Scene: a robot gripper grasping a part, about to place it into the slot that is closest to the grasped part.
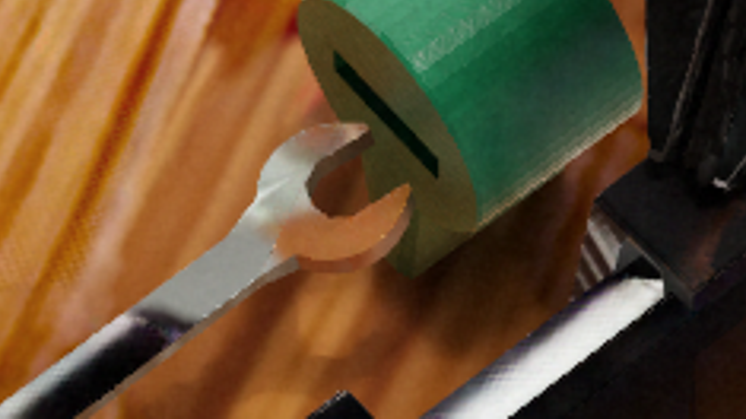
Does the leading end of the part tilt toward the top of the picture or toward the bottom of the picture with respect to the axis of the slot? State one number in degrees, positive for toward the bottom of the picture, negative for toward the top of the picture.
0
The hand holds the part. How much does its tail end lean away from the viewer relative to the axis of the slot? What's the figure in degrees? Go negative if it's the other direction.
9
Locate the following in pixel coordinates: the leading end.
(391, 158)
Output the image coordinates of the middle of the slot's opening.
(386, 114)
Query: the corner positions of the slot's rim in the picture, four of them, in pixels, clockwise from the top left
(333, 48), (438, 159), (439, 181), (334, 70)
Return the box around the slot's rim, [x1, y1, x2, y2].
[333, 48, 439, 181]
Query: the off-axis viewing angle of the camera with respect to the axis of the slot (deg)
72°
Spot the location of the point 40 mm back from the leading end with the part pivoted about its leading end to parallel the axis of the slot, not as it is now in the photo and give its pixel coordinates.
(108, 362)
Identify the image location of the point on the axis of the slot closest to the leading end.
(375, 122)
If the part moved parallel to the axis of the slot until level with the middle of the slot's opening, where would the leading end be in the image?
(401, 151)
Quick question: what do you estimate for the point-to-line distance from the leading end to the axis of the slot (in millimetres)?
5.3 mm
